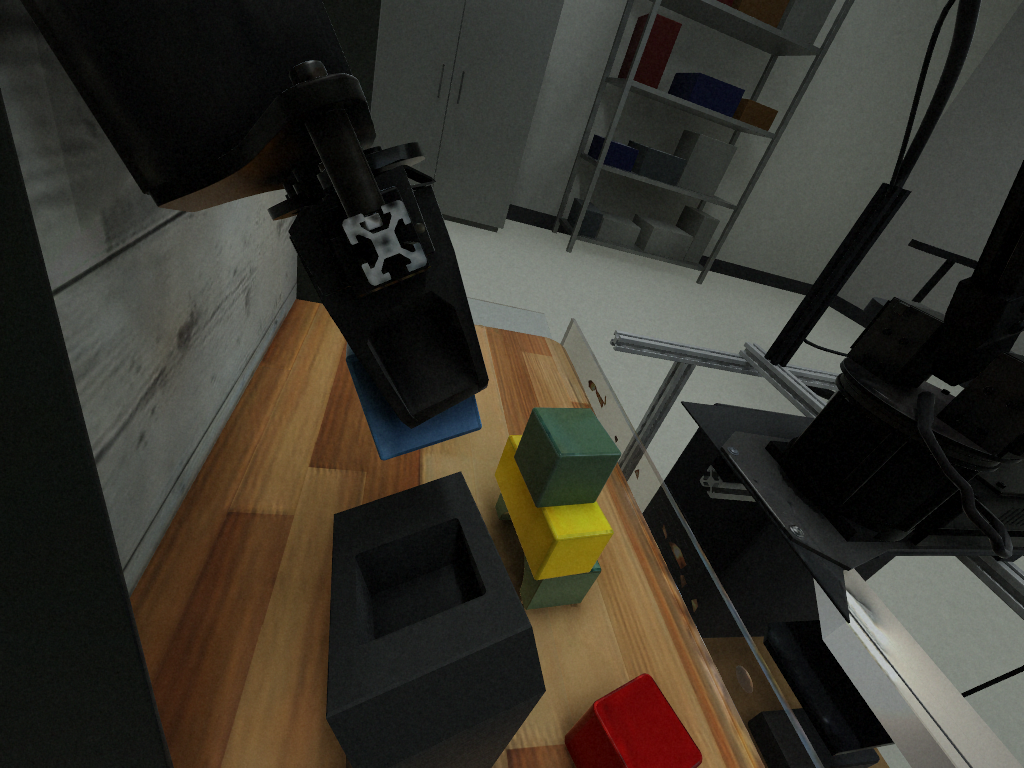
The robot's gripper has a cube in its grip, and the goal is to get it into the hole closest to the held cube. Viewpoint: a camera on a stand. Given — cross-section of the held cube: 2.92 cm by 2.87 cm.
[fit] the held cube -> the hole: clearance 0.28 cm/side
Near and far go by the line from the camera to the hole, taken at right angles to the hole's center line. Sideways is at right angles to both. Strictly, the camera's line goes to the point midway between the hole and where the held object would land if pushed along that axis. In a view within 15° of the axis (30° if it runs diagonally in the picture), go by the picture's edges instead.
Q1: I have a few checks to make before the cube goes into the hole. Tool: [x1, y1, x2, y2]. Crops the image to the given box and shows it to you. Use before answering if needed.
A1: [280, 348, 700, 768]
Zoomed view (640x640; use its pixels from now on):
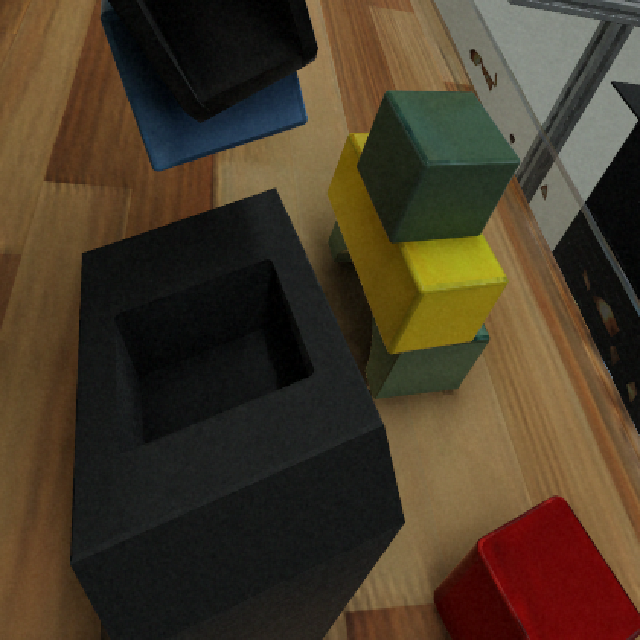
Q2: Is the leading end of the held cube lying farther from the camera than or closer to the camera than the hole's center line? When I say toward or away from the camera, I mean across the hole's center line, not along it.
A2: farther
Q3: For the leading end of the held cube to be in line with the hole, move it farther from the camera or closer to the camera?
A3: closer
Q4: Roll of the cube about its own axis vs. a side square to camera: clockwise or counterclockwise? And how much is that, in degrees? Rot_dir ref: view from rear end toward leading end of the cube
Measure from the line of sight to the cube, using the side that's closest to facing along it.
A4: counterclockwise, 2°
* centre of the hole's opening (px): [206, 341]
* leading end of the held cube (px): [222, 118]
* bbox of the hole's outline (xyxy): [114, 257, 315, 455]
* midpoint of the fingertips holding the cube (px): [233, 49]
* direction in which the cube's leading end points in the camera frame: [0.18, 0.91, 0.38]
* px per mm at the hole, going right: 5.5
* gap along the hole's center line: 0.037 m
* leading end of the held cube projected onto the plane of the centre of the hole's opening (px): [263, 263]
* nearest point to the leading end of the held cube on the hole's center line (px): [152, 183]
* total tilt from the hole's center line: 1°
